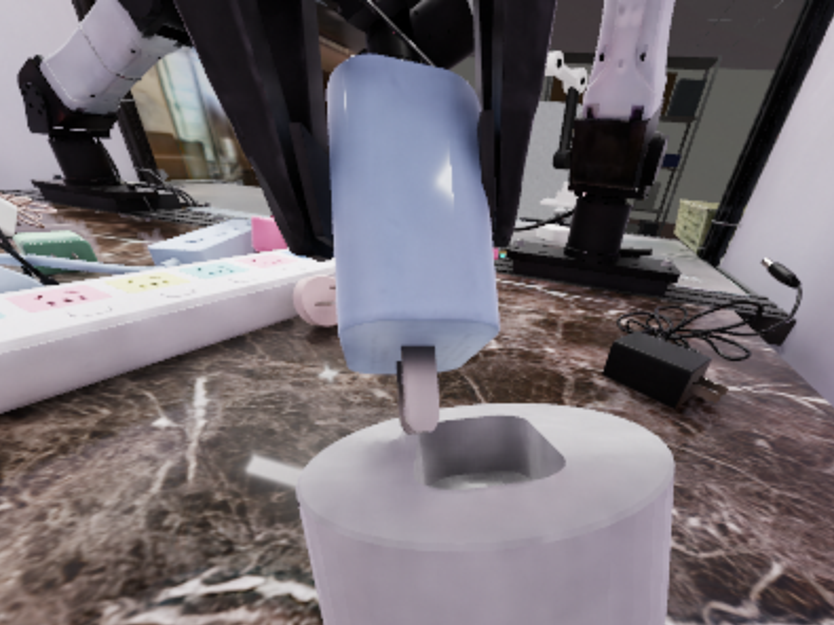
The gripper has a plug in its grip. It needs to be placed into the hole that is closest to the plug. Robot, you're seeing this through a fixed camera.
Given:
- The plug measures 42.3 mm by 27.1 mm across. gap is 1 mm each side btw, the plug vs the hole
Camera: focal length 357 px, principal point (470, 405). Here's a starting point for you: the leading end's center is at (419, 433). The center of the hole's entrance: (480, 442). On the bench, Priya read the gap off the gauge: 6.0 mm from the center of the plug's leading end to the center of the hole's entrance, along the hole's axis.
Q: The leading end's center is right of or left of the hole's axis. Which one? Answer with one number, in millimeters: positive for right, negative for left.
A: -13

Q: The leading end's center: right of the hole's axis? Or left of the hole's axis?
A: Left

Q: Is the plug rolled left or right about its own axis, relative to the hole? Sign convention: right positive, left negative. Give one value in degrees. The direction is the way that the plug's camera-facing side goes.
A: +11

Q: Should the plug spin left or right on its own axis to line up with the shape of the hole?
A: Left

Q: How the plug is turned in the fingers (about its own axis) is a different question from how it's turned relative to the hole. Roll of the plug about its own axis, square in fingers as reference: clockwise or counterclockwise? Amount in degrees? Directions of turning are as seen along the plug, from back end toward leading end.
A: Counterclockwise, 14°

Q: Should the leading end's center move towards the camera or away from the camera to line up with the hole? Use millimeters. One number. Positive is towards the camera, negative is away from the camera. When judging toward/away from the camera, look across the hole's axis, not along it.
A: -8

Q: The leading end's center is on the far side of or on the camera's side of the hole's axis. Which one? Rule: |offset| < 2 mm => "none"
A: Camera's side

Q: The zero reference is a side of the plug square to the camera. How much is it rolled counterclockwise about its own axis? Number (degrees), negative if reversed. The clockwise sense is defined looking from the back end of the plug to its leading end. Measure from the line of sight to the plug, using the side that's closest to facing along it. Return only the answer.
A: +8

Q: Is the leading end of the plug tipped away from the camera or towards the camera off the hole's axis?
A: Towards

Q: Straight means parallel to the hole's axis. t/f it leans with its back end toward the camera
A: false

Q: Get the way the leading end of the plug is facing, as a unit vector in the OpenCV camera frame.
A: [0.08, 0.99, -0.09]

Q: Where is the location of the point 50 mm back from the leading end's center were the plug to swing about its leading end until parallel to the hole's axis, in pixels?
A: (385, 149)

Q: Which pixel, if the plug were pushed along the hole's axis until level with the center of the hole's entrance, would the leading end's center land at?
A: (422, 461)
